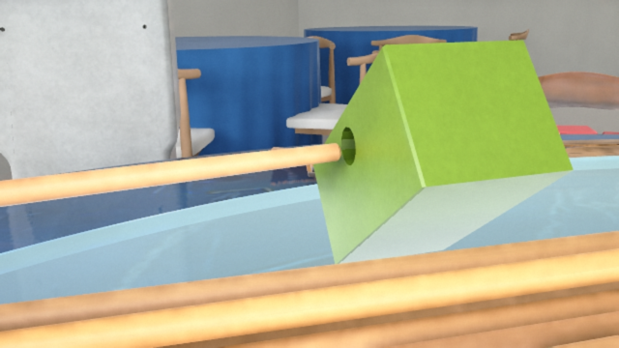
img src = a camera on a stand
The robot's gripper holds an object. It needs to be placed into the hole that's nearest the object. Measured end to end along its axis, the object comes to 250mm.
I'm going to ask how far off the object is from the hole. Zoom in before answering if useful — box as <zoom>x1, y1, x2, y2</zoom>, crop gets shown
<zoom>260, 70, 390, 200</zoom>
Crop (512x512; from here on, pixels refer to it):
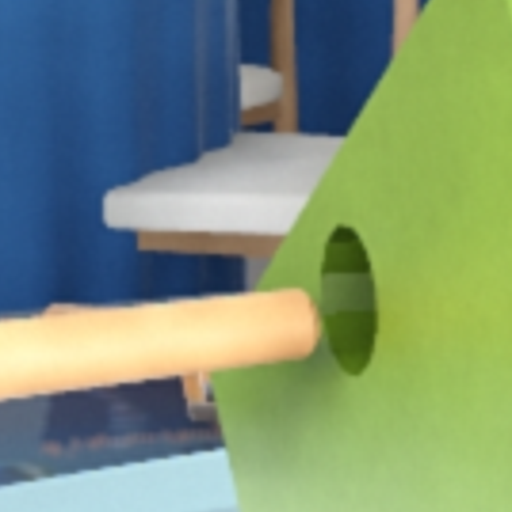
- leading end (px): (311, 321)
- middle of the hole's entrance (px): (348, 300)
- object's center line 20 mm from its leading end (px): (50, 354)
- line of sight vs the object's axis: 70°
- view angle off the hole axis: 69°
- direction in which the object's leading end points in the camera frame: [0.95, -0.13, 0.29]
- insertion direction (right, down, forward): [0.95, -0.10, 0.29]
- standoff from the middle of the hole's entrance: 2 mm
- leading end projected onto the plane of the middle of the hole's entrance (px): (335, 319)
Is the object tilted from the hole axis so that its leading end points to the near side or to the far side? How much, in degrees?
0°
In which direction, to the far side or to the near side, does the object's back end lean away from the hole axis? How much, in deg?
0°
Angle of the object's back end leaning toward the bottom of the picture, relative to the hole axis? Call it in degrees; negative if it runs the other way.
2
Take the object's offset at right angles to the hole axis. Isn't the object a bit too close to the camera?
No
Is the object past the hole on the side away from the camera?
Yes
